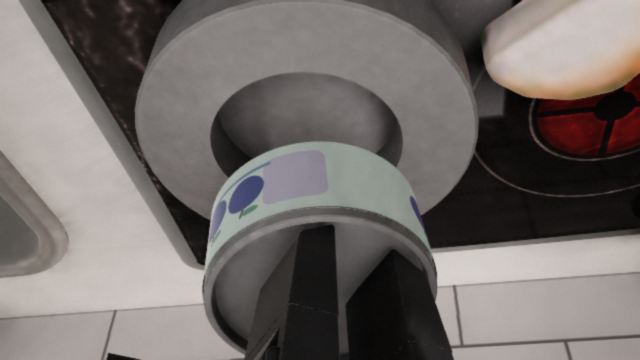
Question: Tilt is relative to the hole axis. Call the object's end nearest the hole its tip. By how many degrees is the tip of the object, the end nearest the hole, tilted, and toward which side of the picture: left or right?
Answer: 4° to the left
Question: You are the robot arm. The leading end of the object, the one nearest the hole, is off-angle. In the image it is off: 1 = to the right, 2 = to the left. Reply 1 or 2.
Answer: 2
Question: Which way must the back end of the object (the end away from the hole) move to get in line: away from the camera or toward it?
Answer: Away from the camera
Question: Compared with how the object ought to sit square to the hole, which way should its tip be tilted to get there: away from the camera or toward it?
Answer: Toward it
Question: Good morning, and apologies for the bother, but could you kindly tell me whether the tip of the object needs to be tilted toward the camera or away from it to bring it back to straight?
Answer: Toward
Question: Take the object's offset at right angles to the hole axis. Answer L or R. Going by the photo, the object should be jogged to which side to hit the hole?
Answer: L
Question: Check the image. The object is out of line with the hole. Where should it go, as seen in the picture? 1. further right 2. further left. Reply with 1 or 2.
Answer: 2
